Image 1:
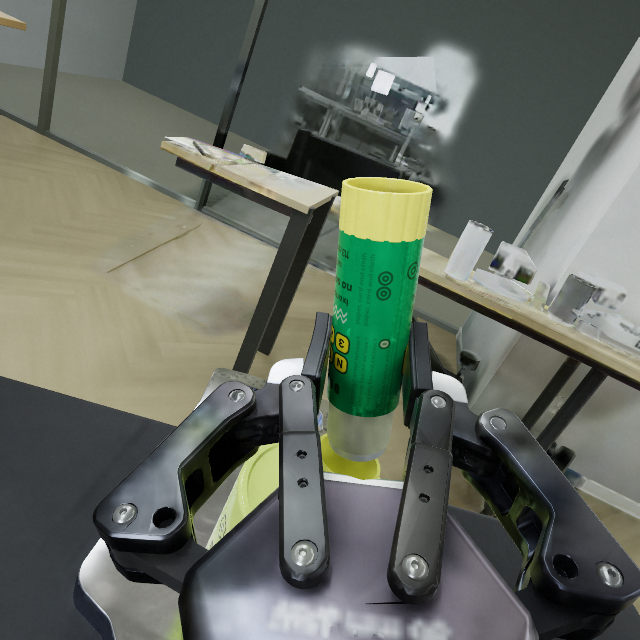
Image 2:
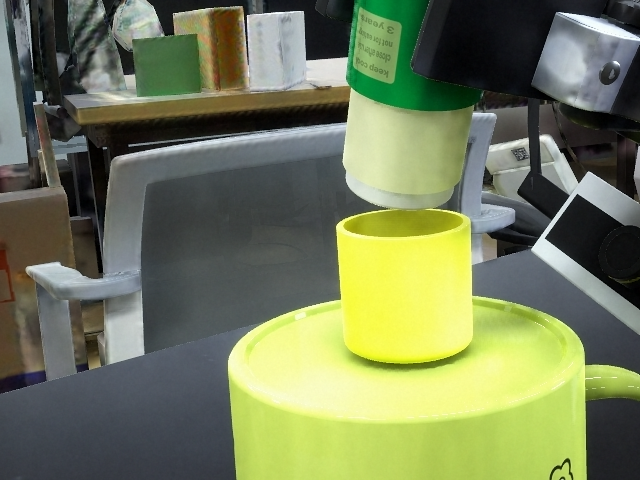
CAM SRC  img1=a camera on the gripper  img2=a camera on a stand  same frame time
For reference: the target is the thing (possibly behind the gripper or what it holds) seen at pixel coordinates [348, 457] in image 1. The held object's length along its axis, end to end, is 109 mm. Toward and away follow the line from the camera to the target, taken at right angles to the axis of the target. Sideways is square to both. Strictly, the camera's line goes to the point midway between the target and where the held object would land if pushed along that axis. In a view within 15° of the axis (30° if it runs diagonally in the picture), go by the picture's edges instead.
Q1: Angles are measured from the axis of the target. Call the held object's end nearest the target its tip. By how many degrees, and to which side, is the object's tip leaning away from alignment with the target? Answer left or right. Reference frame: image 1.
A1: 17.7 degrees, right
